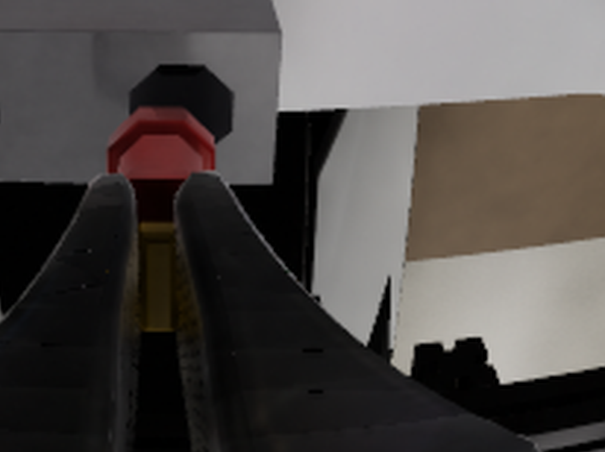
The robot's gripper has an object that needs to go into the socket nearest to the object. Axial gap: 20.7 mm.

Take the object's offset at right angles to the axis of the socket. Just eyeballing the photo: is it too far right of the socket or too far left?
It's too far left.
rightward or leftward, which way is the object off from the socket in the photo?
leftward
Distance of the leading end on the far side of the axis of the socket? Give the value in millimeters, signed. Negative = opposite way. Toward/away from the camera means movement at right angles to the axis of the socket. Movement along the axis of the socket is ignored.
-2
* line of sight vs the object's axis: 18°
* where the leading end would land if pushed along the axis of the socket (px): (162, 104)
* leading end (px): (161, 155)
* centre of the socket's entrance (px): (181, 111)
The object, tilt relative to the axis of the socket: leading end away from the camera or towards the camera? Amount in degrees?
away, 13°
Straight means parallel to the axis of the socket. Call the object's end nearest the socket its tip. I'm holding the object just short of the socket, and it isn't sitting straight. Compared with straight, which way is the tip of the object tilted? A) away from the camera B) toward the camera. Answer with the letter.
A
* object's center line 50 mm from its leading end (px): (158, 270)
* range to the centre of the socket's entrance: 18.3 cm
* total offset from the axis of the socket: 4 mm
